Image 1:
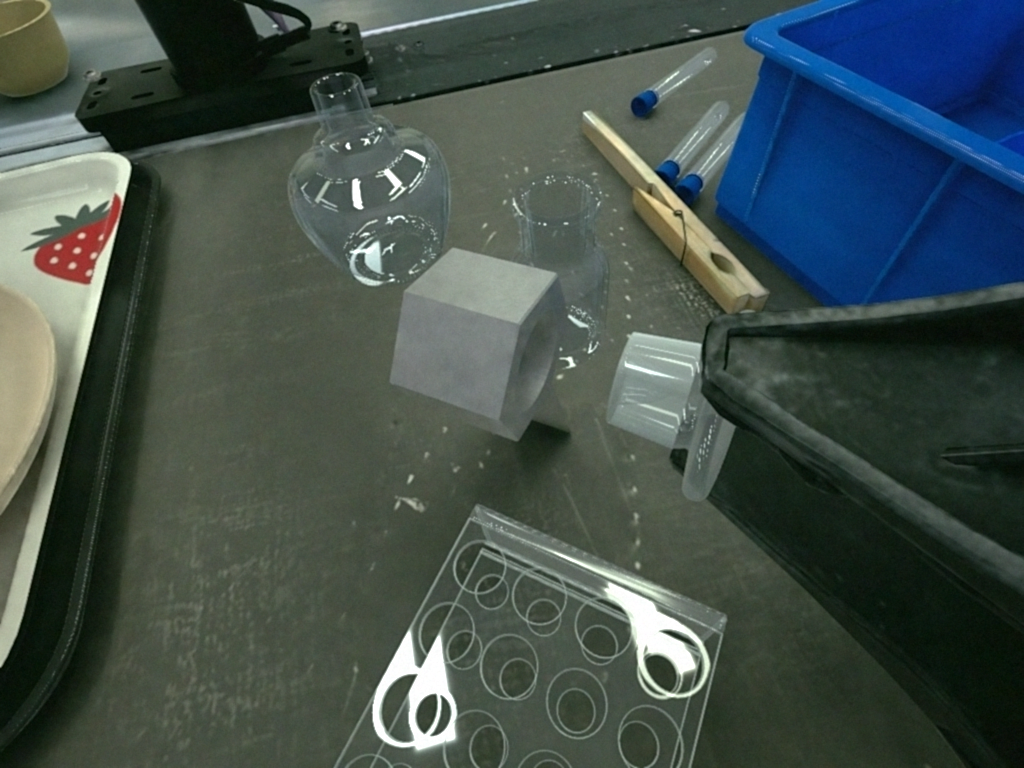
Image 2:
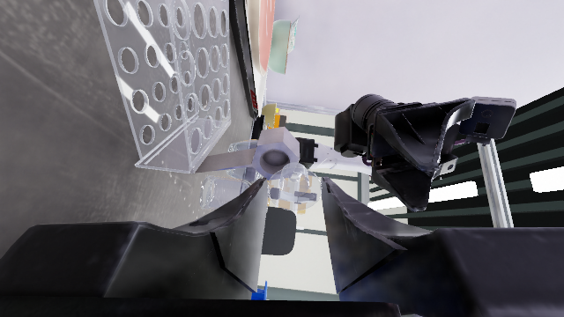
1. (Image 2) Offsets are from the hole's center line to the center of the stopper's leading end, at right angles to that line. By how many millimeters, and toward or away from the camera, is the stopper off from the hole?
8 mm toward the camera.
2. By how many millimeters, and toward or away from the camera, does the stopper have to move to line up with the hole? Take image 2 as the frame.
8 mm away from the camera.
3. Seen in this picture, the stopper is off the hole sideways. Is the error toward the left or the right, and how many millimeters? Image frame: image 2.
Toward the right, 17 mm
